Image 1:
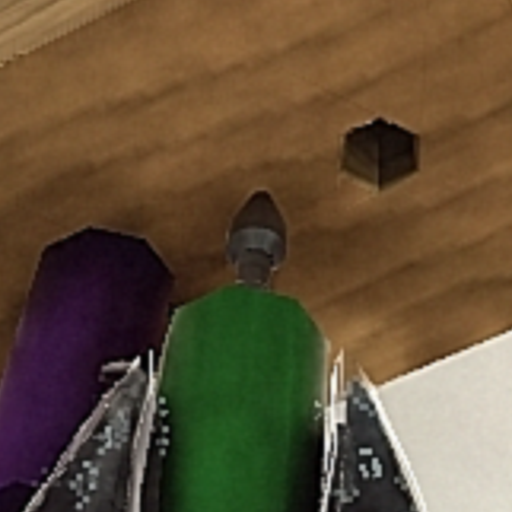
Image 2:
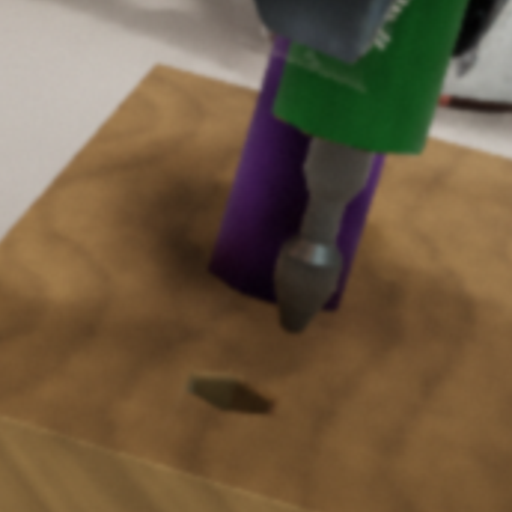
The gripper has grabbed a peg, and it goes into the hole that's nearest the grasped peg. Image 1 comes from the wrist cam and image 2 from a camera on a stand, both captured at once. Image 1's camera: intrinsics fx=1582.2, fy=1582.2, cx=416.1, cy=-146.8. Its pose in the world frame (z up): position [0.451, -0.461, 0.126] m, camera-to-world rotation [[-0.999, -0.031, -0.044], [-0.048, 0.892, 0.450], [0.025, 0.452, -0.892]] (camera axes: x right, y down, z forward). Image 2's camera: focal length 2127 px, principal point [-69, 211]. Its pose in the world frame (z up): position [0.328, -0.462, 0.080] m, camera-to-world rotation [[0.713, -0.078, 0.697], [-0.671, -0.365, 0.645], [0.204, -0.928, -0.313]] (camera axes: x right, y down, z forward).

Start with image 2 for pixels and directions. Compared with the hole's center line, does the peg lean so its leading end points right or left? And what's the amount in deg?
0 degrees
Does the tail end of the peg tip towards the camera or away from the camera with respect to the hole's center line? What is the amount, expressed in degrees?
1 degree away
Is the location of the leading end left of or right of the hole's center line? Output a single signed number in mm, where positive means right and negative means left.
2.9
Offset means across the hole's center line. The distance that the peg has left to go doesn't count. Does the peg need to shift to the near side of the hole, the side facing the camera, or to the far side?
near
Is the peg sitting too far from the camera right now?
Yes
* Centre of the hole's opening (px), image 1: [379, 155]
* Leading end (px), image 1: [261, 198]
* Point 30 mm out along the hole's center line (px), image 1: [381, 451]
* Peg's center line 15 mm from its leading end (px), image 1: [246, 336]
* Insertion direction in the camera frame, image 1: [-0.02, -0.45, 0.89]
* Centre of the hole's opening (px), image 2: [231, 392]
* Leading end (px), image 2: [290, 331]
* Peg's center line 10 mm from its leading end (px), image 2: [326, 206]
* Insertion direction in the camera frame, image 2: [-0.20, 0.93, 0.31]
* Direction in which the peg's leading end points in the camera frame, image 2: [-0.21, 0.93, 0.30]
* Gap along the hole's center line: 2.5 mm
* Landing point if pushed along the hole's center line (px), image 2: [281, 361]
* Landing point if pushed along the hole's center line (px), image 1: [263, 177]
